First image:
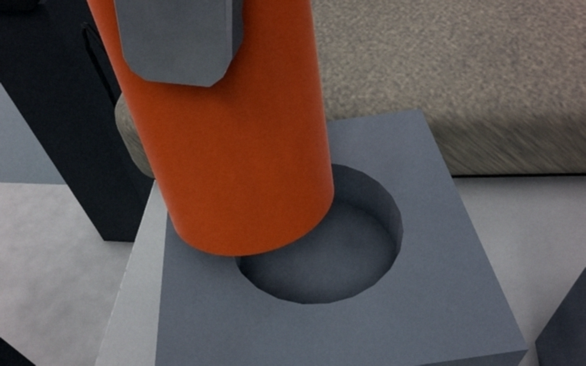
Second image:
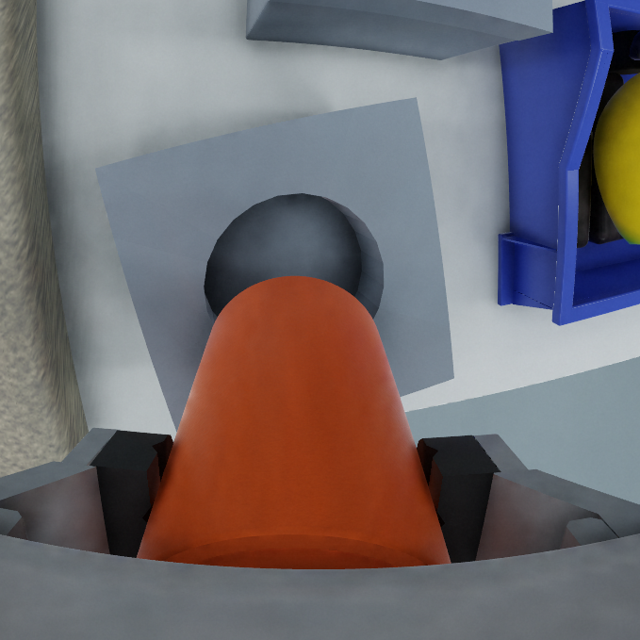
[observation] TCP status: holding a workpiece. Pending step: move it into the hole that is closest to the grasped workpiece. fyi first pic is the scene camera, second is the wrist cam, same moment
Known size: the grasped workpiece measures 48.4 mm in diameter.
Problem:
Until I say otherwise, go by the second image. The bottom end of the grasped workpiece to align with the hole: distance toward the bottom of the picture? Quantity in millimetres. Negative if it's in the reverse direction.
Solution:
-18.0
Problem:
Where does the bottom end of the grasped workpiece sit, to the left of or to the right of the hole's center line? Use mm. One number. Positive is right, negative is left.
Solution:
-2.5
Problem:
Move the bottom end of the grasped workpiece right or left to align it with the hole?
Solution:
Right
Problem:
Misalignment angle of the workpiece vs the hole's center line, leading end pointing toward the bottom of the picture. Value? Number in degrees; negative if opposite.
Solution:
-5
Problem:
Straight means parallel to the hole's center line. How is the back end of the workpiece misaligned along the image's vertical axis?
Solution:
Tilted down
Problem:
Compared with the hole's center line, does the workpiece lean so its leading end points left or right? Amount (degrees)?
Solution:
12 degrees right
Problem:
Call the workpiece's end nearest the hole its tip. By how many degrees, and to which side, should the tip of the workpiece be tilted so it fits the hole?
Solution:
12° to the left
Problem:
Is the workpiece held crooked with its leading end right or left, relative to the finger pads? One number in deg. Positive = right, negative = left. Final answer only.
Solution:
0
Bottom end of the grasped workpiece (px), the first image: (253, 199)
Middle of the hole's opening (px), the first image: (314, 225)
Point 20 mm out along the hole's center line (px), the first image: (310, 181)
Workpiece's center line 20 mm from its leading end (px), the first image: (239, 142)
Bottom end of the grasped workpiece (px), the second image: (294, 357)
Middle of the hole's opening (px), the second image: (297, 286)
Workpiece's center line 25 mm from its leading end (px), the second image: (294, 406)
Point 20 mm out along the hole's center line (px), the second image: (314, 307)
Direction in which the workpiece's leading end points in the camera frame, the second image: [0.02, -0.34, 0.94]
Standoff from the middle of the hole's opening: 8.3 mm
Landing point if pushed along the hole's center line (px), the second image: (288, 346)
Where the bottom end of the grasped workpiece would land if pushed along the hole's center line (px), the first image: (257, 216)
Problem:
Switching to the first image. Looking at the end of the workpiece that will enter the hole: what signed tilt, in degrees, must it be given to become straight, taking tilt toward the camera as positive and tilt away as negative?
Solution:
-13°
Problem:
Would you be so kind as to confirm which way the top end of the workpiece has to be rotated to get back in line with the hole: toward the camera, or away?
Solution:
Toward
